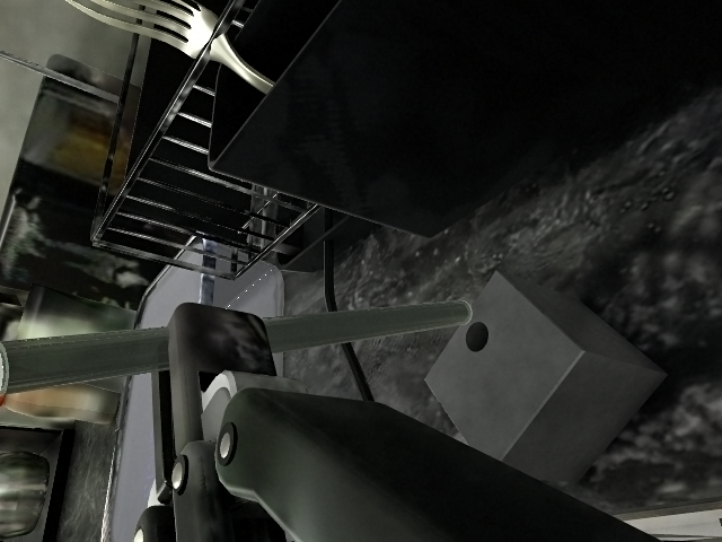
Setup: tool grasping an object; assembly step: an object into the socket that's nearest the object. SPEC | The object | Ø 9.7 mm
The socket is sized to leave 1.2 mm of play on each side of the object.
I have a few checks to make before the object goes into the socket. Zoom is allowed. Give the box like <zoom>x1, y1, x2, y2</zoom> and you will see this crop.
<zoom>370, 230, 530, 390</zoom>
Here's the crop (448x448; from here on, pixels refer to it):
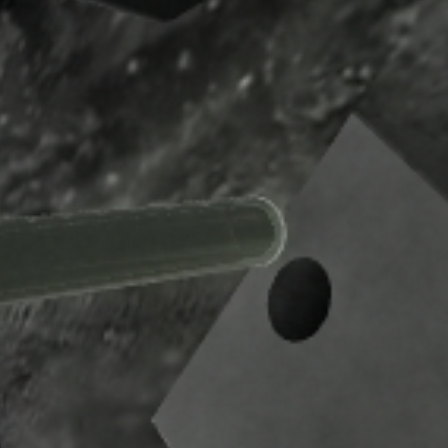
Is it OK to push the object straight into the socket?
No. Swing the object's back end 12 degrees toward the top of the picture and 17 degrees away from the viewer, pivoting on its leading end. Move the object 7.6 mm toward the bottom of the picture and 0.9 mm toward the viewer. Then slide it straight in.
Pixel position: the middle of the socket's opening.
(298, 299)
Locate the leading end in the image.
(255, 231)
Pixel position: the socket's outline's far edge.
(269, 290)
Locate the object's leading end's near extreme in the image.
(285, 237)
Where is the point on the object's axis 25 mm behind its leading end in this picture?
(153, 243)
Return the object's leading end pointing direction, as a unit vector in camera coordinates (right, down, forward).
[0.66, -0.01, 0.75]
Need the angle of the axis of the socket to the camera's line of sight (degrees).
45 degrees
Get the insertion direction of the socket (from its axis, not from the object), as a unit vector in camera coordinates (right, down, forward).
[0.81, 0.24, 0.54]
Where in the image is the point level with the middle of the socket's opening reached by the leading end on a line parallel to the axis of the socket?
(307, 246)
